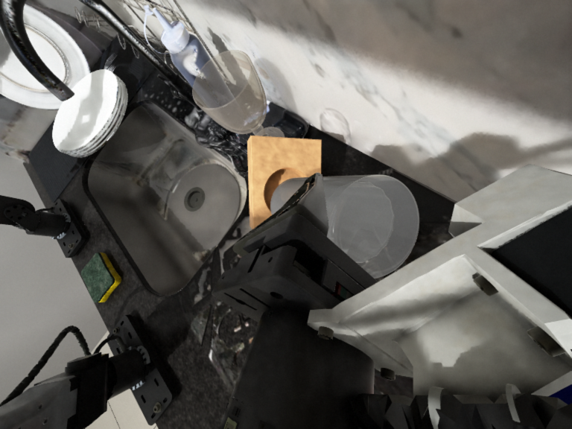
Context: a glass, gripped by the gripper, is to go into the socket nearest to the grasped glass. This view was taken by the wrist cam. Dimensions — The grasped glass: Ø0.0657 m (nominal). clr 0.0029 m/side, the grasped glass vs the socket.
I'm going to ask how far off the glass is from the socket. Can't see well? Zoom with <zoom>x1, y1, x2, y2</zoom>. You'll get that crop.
<zoom>190, 30, 420, 260</zoom>
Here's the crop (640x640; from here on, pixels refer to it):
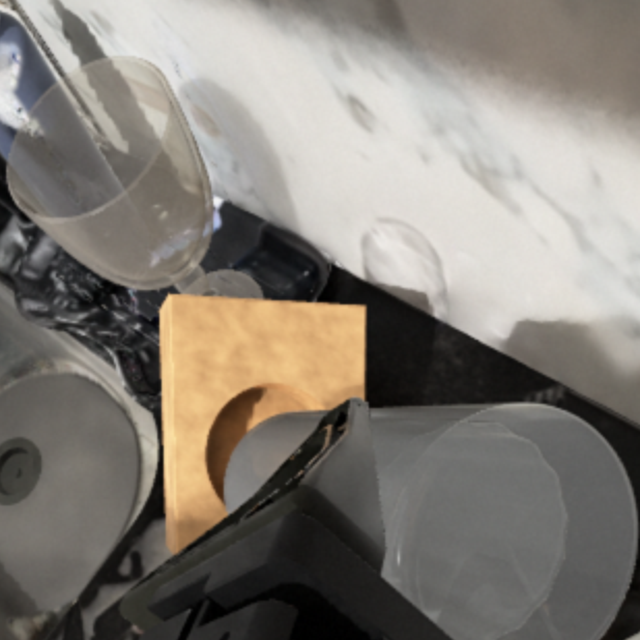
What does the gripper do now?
Shift the glass 13.3 mm up in the image. Then slide it straight in.
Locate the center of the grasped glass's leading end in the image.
(297, 487)
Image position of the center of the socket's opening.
(275, 455)
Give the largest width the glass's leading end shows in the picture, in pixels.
151
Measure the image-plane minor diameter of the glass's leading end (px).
141
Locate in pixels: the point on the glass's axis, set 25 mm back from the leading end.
(318, 493)
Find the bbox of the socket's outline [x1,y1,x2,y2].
[205, 383, 340, 525]
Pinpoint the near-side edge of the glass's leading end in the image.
(224, 477)
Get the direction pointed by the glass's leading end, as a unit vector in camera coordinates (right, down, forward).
[-0.28, -0.14, 0.95]
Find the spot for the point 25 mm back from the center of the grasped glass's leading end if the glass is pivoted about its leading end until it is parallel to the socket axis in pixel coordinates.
(318, 492)
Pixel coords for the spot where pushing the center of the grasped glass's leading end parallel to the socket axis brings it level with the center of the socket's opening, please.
(268, 481)
